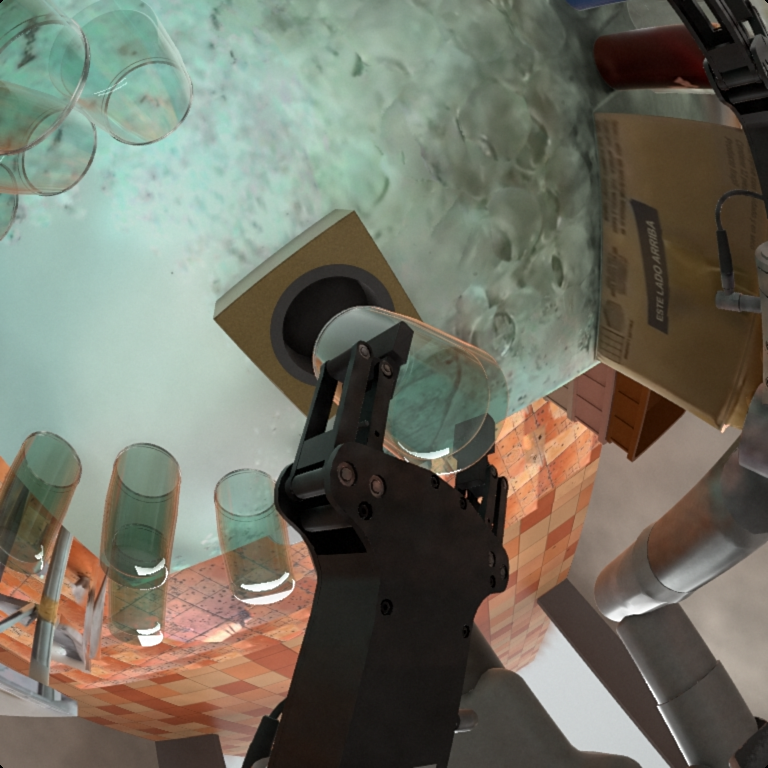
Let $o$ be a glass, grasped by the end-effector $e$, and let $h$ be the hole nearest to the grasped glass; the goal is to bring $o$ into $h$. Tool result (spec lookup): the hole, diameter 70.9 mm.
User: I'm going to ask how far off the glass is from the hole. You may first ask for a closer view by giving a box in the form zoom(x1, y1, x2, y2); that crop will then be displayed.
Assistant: zoom(200, 220, 510, 530)
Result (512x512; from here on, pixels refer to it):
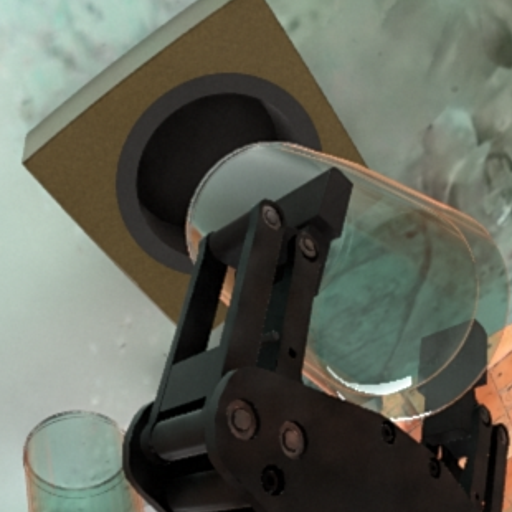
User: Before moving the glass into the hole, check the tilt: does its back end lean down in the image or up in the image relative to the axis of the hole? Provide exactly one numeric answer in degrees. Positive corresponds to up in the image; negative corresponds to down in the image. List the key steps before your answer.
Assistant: Leading end at [268, 226]
50 mm back along its center line: [320, 257]
If it were straight, that would be at [320, 286]
The difference has a component of 27.6 px up in the image
At about 2.82 px/mm, that's 27.6 / 2.82 = 9.8 mm
Its back end leans asin(9.8 / 50) = 11° that way, so its leading end points down in the image
=> 11
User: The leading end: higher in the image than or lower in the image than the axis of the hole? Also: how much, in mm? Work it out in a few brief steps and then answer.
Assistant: Leading end at [268, 226], hole at [223, 179]
Gap along the axis ≈ 23.3 mm
Pushed straight in, it lands at [250, 204]
Its miss has a component of 29.0 px down in the image
Scale that way ≈ 2.28 px/mm
Offset = 29.0 / 2.28 = 12.7 mm
=> 12.7 mm lower
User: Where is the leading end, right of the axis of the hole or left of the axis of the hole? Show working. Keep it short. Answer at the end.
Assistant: Leading end at [268, 226], hole at [223, 179]
Gap along the axis ≈ 23.3 mm
Pushed straight in, it lands at [250, 204]
Its miss has a component of 25.8 px right
Scale that way ≈ 2.37 px/mm
Offset = 25.8 / 2.37 = 10.9 mm
=> right
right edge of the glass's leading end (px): [345, 213]
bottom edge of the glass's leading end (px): [276, 304]
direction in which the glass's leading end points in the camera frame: [-0.37, -0.26, 0.89]
